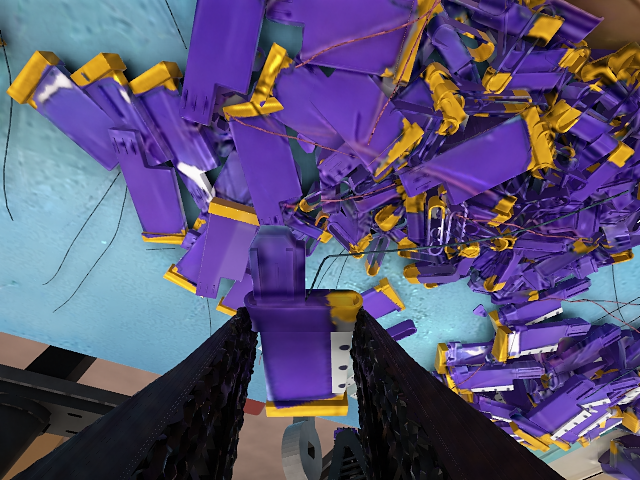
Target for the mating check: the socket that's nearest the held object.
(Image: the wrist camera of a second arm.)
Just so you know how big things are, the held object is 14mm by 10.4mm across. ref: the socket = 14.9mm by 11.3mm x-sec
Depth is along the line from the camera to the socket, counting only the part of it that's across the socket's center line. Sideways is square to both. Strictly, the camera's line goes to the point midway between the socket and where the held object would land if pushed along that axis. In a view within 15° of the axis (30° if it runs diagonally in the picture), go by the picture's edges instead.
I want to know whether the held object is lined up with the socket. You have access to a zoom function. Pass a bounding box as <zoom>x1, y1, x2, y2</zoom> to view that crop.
<zoom>280, 380, 380, 480</zoom>
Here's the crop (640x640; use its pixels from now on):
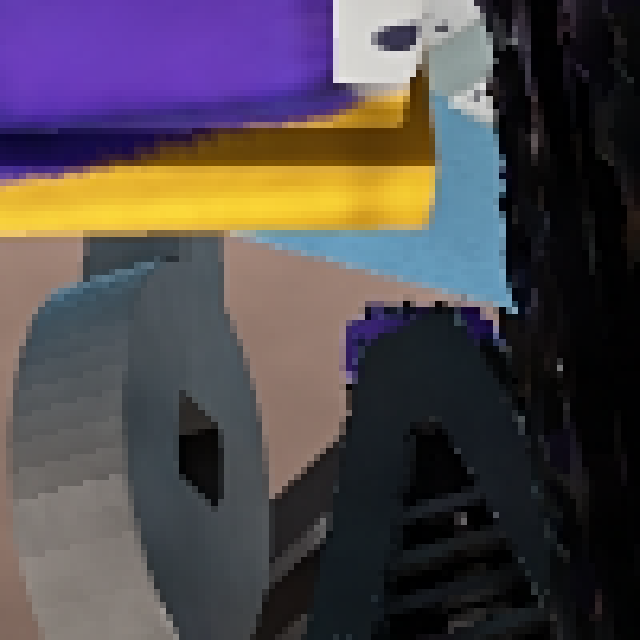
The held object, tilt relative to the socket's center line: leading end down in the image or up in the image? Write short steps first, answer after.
Leading end at (350, 357)
10 mm back along its center line: (412, 359)
If it were straight, that would be at (408, 342)
The difference has a component of 18.1 px down in the image
At about 8.03 px/mm, that's 18.1 / 8.03 = 2.3 mm
Its rear end leans asin(2.3 / 10) = 13° that way, so its leading end points up in the image
So: up
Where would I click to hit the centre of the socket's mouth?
(200, 449)
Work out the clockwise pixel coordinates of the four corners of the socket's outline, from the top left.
(179, 386), (222, 428), (221, 514), (176, 472)
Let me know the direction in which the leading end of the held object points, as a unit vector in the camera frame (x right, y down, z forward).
[-0.95, 0.16, 0.26]
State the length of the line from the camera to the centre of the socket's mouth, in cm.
33.5 cm
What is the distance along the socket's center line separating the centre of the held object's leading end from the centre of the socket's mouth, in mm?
26.2
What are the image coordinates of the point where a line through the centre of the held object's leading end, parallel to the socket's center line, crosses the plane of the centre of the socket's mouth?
(201, 396)
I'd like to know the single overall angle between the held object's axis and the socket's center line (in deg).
14
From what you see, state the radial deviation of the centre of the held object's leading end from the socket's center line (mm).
7.2
